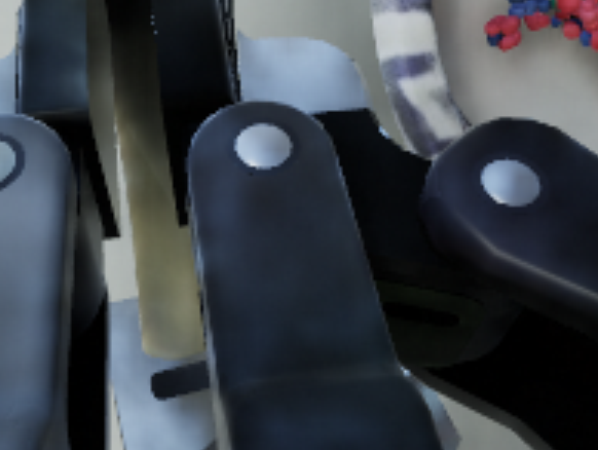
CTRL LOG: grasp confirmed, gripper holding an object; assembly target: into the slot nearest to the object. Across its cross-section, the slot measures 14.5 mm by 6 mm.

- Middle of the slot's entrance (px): (190, 378)
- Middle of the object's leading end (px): (178, 356)
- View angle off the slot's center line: 33 degrees
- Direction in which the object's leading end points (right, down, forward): [0.02, 0.84, 0.55]
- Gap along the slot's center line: 3.2 mm
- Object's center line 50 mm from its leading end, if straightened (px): (161, 142)
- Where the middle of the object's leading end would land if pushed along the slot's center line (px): (178, 366)
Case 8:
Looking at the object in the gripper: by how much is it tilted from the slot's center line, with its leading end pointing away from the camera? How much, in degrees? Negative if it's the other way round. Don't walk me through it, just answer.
-9
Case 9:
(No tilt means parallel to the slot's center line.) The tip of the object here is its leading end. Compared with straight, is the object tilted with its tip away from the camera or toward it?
It's tilted with its tip toward the camera.
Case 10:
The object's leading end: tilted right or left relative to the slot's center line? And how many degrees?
Right, 1 degree
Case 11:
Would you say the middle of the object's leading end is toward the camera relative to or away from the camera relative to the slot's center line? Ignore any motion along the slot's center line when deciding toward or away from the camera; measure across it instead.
Away
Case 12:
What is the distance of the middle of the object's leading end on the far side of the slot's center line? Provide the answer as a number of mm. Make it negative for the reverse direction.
2.7
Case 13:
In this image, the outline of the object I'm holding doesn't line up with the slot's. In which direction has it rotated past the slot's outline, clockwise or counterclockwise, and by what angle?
Clockwise, 11°.
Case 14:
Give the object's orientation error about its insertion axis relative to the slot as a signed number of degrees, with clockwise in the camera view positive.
11°
